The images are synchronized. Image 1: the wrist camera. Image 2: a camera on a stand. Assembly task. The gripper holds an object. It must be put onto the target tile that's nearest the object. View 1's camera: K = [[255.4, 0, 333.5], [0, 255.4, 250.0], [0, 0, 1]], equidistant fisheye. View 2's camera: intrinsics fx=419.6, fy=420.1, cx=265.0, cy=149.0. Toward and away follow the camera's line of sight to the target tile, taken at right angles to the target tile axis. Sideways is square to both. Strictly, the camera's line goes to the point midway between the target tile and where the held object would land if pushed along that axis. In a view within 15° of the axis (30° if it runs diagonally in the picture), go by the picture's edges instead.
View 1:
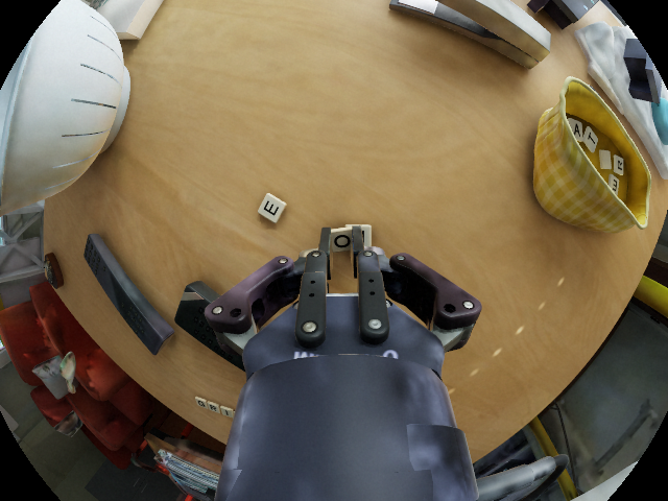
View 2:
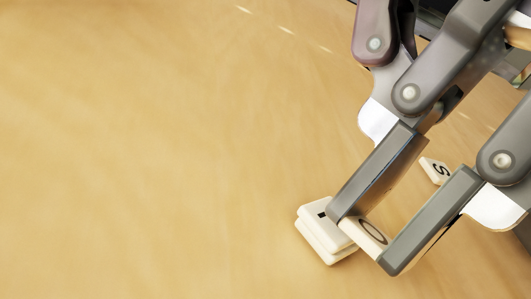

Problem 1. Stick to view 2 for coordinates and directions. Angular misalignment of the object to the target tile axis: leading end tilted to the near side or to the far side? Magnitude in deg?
near side, 17 deg
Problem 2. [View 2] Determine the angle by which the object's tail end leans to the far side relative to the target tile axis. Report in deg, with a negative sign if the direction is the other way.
+17
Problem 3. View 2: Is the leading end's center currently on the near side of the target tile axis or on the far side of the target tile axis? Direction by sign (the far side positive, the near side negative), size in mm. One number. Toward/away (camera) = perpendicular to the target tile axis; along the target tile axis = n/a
-3.0
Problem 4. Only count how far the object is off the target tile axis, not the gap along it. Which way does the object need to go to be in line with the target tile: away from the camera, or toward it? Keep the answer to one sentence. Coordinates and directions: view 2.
It needs to go away from the camera.
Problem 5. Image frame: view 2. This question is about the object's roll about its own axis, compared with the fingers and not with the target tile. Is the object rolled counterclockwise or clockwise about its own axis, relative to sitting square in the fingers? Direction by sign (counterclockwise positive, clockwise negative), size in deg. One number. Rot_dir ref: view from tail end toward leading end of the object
+8
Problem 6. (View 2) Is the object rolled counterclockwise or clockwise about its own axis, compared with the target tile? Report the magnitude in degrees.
counterclockwise, 7 deg
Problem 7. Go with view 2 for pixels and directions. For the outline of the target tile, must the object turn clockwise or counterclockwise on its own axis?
clockwise
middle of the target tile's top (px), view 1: (358, 237)
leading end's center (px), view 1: (342, 238)
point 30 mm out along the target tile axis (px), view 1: (358, 247)
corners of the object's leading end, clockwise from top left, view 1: (327, 229), (352, 225), (356, 247), (332, 250)
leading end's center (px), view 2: (365, 241)
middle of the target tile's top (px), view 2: (334, 219)
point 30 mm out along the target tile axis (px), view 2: (386, 156)
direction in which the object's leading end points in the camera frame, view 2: [-0.57, 0.78, 0.27]
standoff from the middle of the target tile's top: 3.8 mm
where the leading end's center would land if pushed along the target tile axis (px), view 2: (358, 248)
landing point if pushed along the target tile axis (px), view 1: (342, 237)
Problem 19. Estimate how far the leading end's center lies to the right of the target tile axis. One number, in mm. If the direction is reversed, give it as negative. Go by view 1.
-12.4
